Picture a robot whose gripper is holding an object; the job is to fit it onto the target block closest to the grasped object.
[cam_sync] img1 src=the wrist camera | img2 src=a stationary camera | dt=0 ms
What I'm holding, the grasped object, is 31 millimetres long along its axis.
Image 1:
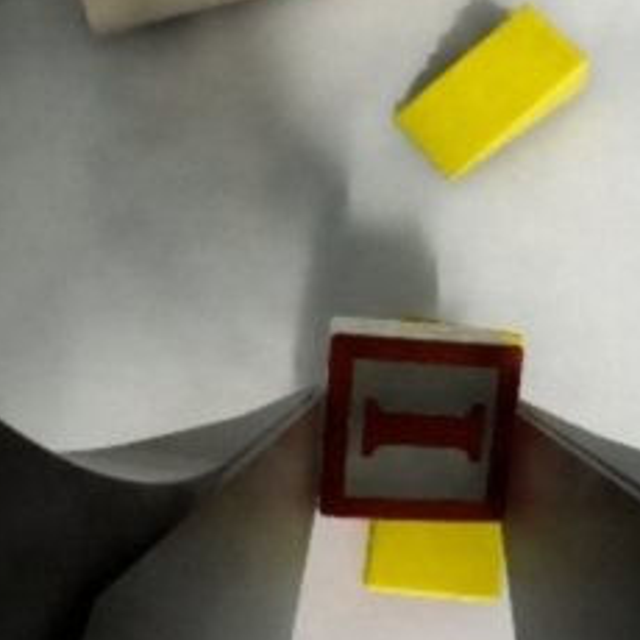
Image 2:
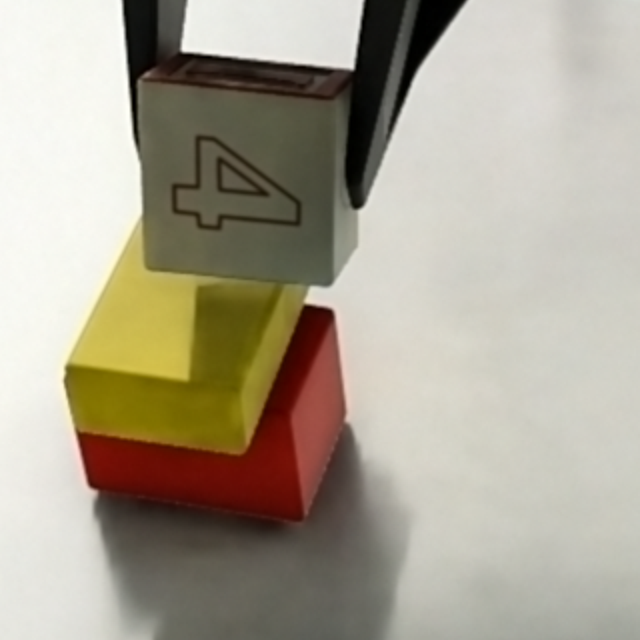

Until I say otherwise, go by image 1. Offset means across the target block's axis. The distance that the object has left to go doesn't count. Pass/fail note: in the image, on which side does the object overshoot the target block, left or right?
Left

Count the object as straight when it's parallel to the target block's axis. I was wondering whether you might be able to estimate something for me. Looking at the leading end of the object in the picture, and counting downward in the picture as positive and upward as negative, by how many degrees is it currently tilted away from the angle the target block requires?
-23°

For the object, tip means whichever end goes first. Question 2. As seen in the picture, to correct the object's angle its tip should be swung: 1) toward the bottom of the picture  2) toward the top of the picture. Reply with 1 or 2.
1

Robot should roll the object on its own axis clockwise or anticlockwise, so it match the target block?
clockwise

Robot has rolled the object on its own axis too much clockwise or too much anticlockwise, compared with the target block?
anticlockwise

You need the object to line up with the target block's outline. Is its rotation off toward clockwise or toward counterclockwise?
It's off toward counterclockwise.

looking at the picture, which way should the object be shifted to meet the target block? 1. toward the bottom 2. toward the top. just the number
1

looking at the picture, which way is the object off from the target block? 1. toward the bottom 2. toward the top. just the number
2

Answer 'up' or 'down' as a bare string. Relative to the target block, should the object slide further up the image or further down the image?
down
